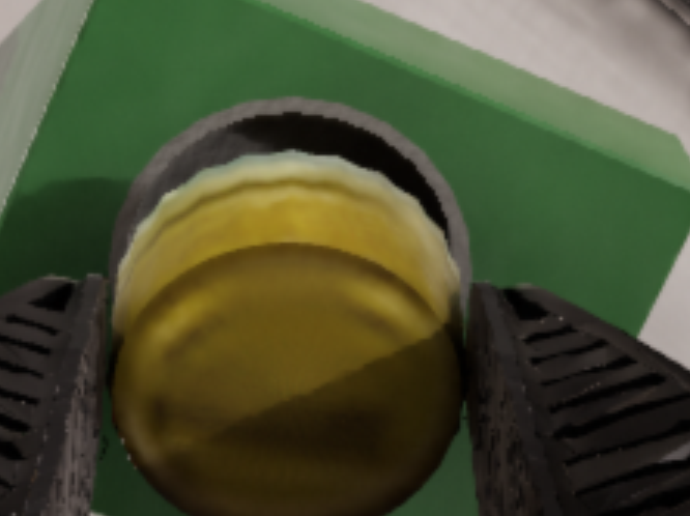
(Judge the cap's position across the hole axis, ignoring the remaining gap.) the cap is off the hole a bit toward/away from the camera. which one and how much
toward, 2 mm
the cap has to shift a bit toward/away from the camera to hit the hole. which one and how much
away, 2 mm
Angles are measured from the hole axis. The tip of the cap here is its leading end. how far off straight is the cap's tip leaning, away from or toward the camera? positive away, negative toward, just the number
-8.9°
